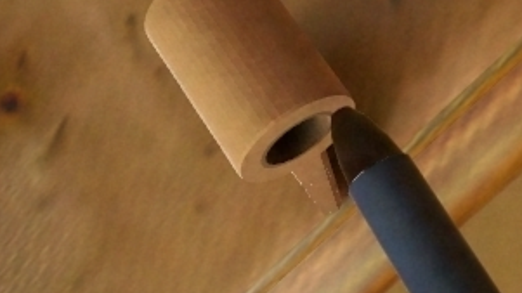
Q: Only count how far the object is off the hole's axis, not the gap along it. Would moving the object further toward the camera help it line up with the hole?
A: No
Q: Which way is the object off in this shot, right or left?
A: It's off to the right.
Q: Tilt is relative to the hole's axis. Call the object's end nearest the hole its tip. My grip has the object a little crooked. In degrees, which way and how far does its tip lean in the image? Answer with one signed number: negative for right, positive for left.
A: -4°
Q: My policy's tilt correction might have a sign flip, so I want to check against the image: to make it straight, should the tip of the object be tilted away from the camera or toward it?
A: The tip should be tilted toward the camera.
